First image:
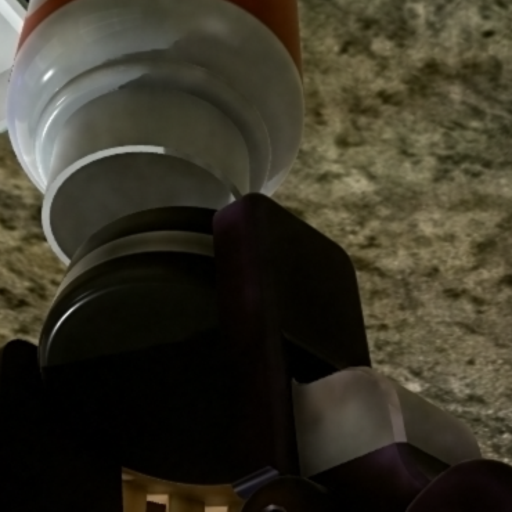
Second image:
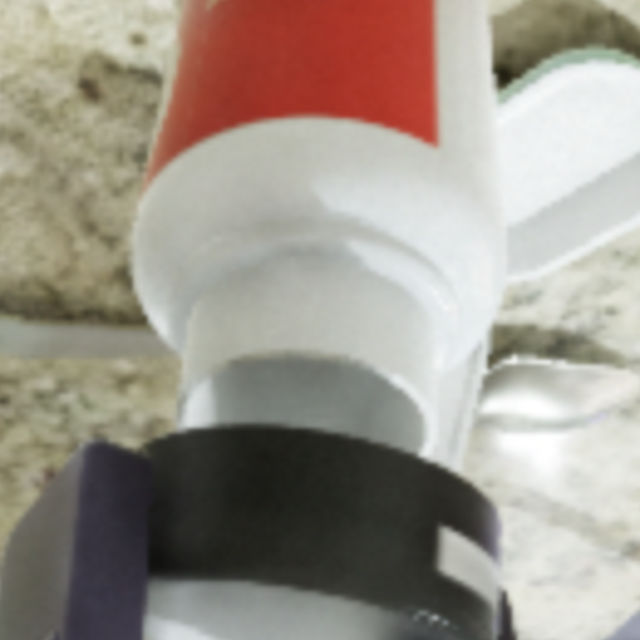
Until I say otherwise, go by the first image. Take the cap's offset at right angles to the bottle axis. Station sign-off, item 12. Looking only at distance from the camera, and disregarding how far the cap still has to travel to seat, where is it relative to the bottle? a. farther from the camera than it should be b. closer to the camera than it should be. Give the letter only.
a
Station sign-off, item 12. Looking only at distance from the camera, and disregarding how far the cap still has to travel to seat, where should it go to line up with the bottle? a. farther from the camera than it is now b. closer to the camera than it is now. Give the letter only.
b
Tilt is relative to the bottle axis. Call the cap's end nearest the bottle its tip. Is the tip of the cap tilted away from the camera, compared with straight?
Yes
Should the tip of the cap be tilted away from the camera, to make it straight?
No
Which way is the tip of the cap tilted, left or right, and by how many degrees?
Right, 8 degrees
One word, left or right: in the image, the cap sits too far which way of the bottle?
right
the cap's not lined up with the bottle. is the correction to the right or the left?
to the left
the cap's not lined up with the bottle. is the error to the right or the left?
to the right
